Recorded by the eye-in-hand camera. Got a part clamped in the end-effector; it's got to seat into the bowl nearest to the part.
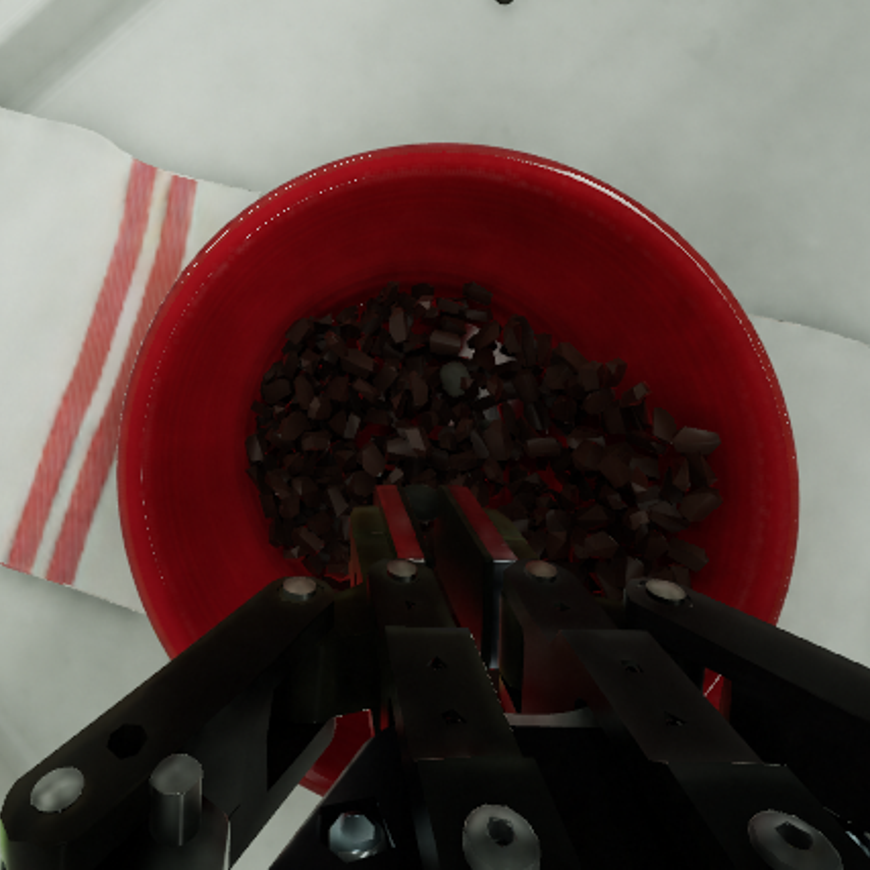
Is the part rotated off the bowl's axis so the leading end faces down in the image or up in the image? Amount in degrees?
Can't tell exactly from this view: probably between 13.0° up and 15.0° down. A closer look or another angle would help.
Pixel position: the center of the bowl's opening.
(447, 474)
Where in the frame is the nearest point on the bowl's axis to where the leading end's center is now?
(447, 475)
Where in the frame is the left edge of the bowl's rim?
(140, 470)
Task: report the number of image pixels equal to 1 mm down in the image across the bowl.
4.2
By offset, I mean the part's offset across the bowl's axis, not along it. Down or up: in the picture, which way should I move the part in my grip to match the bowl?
up
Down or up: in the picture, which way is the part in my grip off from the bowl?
down
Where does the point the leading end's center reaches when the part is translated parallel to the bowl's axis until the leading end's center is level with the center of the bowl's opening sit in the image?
(417, 501)
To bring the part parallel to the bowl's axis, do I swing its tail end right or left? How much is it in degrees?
Hard to tell from this view: somewhere between 27.0° left and 2.0° right. I'd look again from closer, or from another side.
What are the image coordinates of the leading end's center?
(418, 502)
